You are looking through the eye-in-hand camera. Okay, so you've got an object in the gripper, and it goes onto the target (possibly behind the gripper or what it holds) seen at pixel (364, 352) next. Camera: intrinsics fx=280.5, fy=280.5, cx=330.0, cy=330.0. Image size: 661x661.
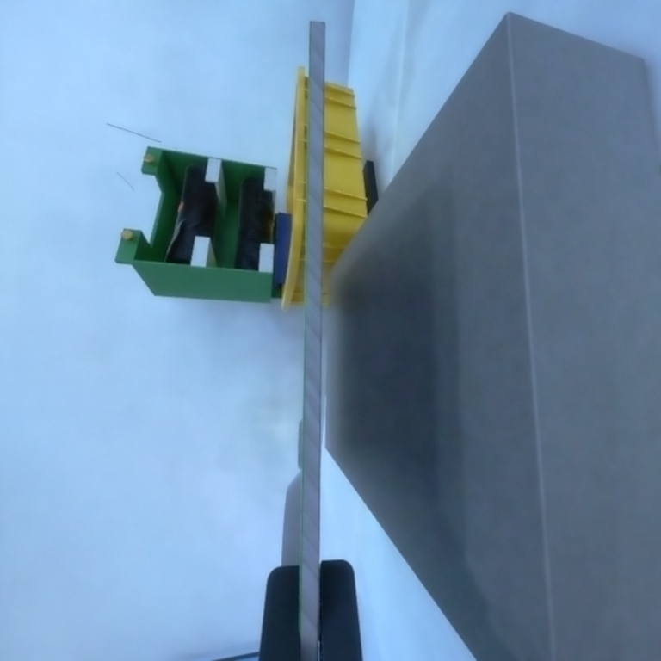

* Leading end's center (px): (314, 366)
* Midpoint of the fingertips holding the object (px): (311, 579)
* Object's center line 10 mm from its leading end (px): (297, 366)
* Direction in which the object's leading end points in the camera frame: [1.00, 0.01, 0.07]
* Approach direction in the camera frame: [0.97, 0.05, 0.22]
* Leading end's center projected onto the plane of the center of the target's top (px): (369, 367)
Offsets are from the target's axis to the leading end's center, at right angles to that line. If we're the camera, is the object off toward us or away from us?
toward us
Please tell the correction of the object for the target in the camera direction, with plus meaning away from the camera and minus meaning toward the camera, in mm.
+10 mm
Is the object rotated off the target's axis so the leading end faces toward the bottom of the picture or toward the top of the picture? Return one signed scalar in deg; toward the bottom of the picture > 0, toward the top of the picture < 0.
-1
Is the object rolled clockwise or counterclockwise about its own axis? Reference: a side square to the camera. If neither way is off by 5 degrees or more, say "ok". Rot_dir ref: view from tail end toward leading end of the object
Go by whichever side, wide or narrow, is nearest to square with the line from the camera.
ok
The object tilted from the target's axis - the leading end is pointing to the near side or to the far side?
Near side
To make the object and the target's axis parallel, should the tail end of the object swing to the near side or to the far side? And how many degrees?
9 degrees to the near side
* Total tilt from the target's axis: 9 degrees
